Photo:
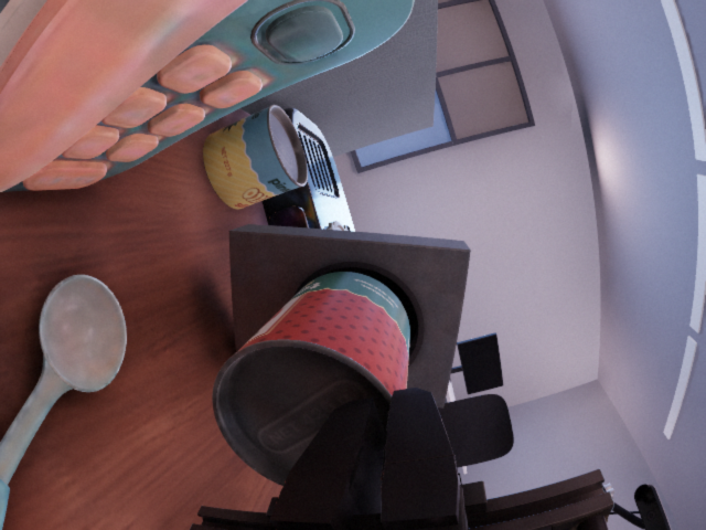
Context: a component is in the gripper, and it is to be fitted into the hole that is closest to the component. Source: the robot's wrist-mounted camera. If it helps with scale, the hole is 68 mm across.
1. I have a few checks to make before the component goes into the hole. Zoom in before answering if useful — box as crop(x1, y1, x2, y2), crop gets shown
crop(220, 220, 530, 530)
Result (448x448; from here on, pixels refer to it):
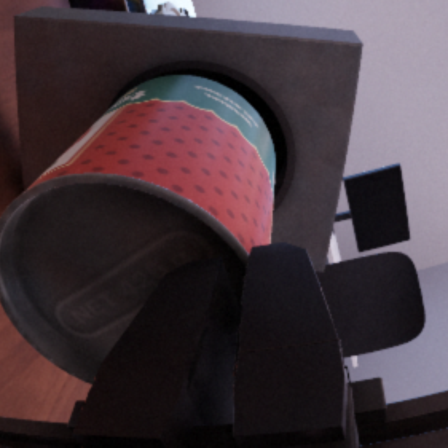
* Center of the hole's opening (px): (194, 157)
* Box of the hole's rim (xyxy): [107, 69, 286, 234]
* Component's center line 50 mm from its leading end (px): (151, 234)
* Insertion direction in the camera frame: [0.16, -0.25, 0.95]
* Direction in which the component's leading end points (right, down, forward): [0.17, -0.23, 0.96]
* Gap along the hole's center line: 5.1 mm
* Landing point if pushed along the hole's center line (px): (187, 155)
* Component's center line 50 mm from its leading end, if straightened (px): (153, 236)

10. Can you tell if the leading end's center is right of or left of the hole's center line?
Left

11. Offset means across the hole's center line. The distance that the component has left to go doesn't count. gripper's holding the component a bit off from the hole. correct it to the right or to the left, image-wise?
to the right

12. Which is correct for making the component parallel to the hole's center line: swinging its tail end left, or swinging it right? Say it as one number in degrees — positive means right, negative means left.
1
